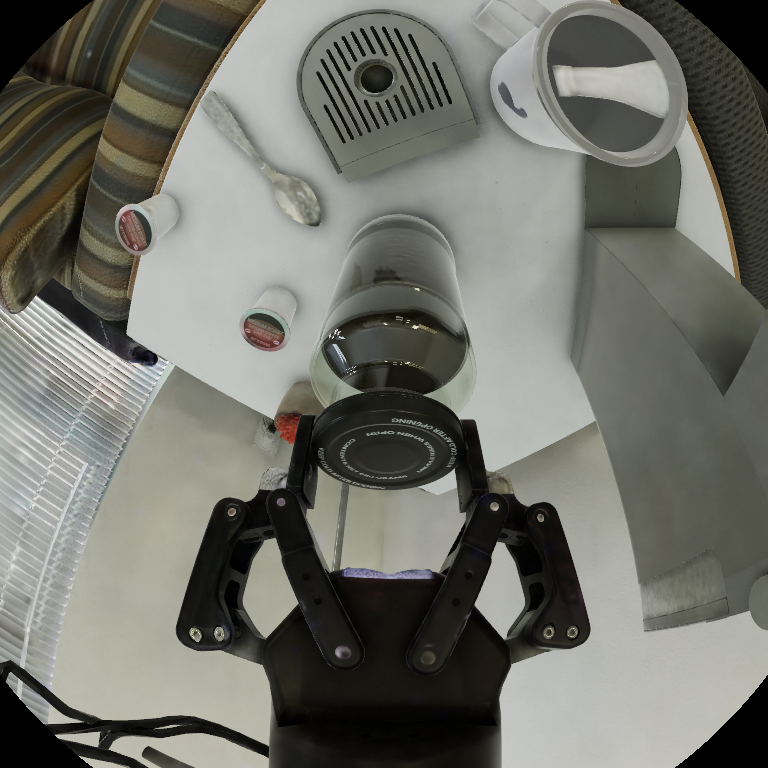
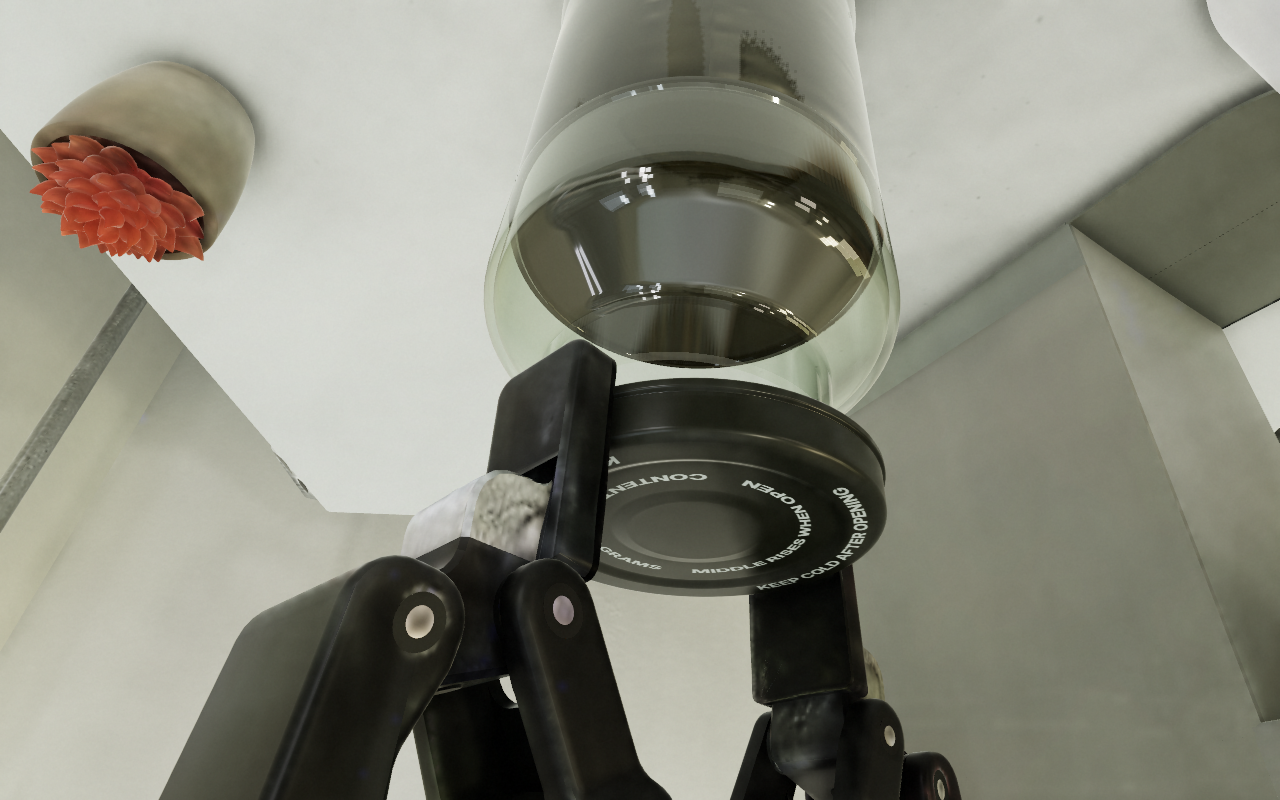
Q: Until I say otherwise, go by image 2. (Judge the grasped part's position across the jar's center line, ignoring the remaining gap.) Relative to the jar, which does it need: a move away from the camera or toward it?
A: away

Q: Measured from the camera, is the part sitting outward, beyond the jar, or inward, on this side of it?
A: Inward

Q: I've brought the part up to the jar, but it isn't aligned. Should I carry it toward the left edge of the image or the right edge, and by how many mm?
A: The left edge, 3.4 mm

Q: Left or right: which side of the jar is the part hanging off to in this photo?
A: right

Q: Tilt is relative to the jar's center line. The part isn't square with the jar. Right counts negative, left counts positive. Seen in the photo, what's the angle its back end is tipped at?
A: -2°

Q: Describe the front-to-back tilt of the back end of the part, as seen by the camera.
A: Leaning away from the camera

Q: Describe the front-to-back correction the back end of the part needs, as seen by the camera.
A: Leaning toward the camera

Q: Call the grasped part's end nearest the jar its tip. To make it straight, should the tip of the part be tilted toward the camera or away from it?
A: The tip should be tilted 3° away from the camera.
